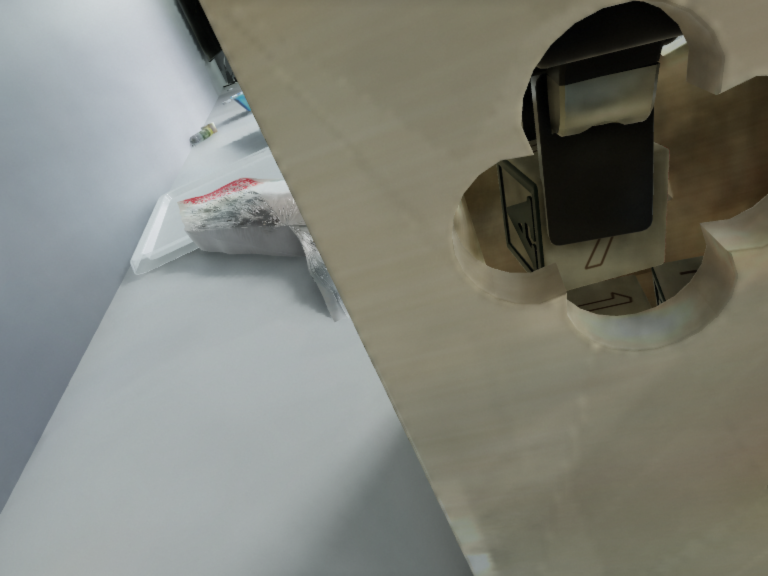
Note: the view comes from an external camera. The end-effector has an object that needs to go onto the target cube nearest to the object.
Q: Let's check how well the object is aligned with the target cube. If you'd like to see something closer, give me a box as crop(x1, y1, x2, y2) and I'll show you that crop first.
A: crop(400, 140, 690, 430)
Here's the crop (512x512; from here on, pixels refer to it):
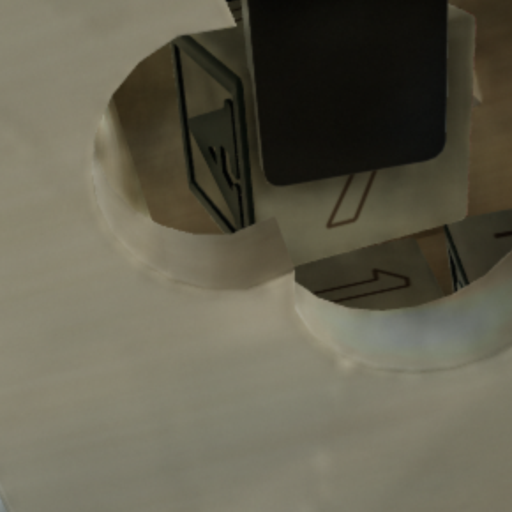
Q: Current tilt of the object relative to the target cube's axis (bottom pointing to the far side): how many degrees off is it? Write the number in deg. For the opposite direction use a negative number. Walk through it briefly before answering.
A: If it were straight, the object would be seen about 61° from end-on
It's seen about 60° from end-on
Its upper end leans 61 - 60 = 1° to the near side, so its bottom points to the far side
Answer: +1
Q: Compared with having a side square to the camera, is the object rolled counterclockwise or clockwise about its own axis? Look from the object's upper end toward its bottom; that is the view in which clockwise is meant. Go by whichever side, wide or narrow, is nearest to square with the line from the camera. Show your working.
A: Across its bottom, its midline runs from (218, 231) to (413, 177)
Square to the camera, that would run from (212, 211) to (427, 197)
So it's rolled about 24° counterclockwise
Answer: counterclockwise
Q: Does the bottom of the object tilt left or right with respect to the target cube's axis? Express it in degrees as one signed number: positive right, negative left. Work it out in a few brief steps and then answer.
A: Bottom at (316, 204)
10 mm back along its center line: (313, 146)
If it were straight, that would be at (303, 147)
The difference has a component of 9.7 px right
At about 7.22 px/mm, that's 9.7 / 7.22 = 1.3 mm
Its upper end leans asin(1.3 / 10) = 7° that way, so its bottom points left
Answer: -7
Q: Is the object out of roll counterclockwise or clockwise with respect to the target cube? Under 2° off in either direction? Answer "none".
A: counterclockwise
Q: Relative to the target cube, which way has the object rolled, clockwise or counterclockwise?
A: counterclockwise
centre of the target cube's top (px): (339, 302)
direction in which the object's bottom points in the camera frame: [0.23, 0.83, 0.51]
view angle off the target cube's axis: 55°
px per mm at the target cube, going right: 6.6
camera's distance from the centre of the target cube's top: 16.2 cm
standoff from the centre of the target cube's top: 18.6 mm
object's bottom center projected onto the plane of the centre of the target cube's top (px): (337, 302)
